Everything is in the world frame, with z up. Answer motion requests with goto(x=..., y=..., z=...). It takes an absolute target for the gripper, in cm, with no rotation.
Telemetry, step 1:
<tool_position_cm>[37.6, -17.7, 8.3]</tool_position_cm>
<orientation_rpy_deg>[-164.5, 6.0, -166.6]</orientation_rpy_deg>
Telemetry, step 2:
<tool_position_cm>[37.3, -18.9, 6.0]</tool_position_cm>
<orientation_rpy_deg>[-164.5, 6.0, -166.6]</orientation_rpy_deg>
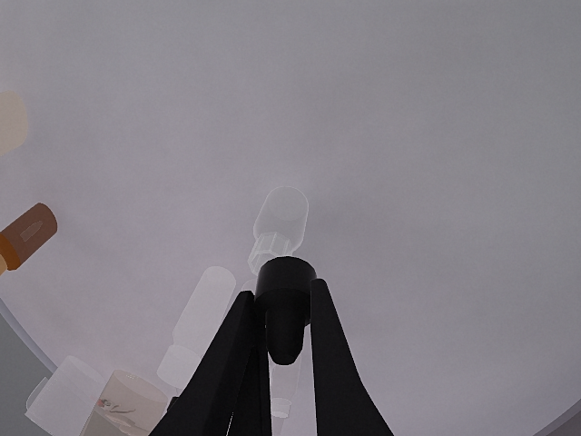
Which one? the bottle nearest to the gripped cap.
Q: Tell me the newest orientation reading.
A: [-164.5, 6.0, -166.6]

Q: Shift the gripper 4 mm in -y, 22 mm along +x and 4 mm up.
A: goto(x=39.5, y=-19.3, z=6.4)

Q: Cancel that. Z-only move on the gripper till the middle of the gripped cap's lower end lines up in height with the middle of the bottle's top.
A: goto(x=37.3, y=-18.9, z=5.3)

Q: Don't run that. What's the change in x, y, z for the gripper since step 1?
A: [-0.3, -1.2, -2.3]
